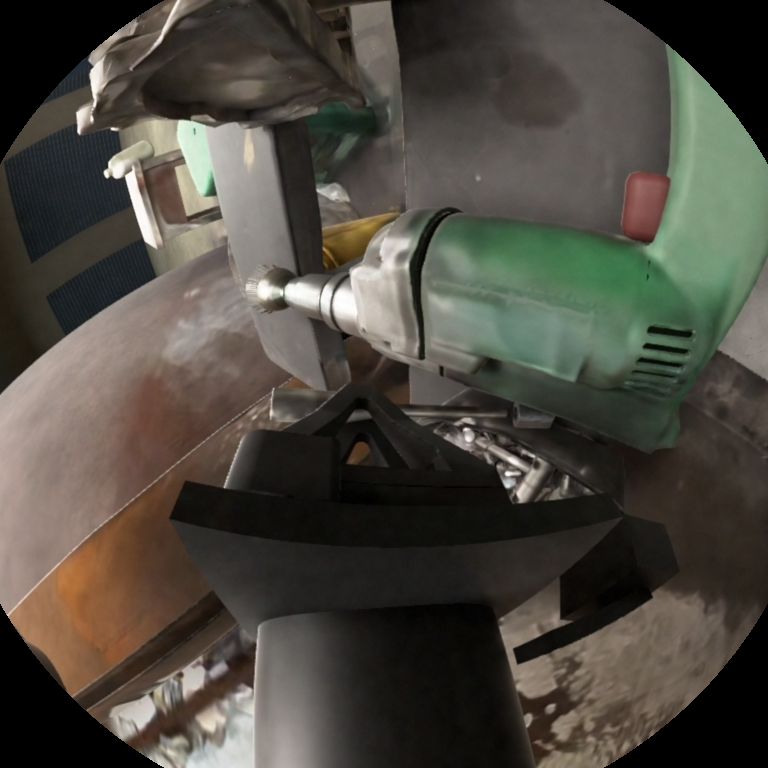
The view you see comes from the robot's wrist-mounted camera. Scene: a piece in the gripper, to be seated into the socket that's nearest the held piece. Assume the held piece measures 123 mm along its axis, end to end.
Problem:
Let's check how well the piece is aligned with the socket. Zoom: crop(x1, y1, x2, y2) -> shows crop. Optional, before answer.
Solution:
crop(450, 350, 550, 450)
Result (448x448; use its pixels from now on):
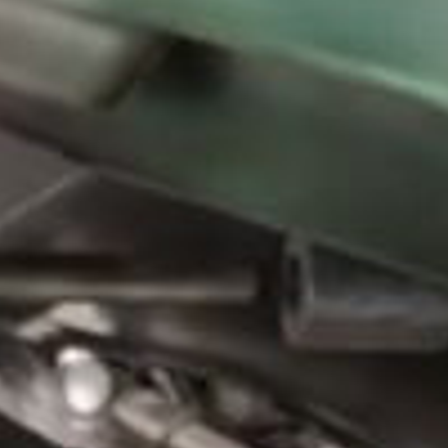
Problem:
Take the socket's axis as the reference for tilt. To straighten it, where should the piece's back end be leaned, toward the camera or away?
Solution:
It should be leaned away from the camera.
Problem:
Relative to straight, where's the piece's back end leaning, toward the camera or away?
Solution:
It's leaning toward the camera.
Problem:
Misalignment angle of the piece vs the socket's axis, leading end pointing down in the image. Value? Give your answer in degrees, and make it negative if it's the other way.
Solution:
-1
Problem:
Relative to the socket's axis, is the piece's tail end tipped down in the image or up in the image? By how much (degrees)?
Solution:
down, 1°
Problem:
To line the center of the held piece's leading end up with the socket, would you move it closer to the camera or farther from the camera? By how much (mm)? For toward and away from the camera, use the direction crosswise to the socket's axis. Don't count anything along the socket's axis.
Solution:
Can't tell exactly from this view: probably between 3.0 mm closer and 8.0 mm farther. A closer look or another angle would help.
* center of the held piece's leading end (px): x=263, y=281
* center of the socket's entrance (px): x=294, y=285
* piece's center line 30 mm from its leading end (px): x=60, y=276
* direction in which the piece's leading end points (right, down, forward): [0.96, 0.06, 0.26]
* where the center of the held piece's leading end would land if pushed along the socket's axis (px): x=293, y=282
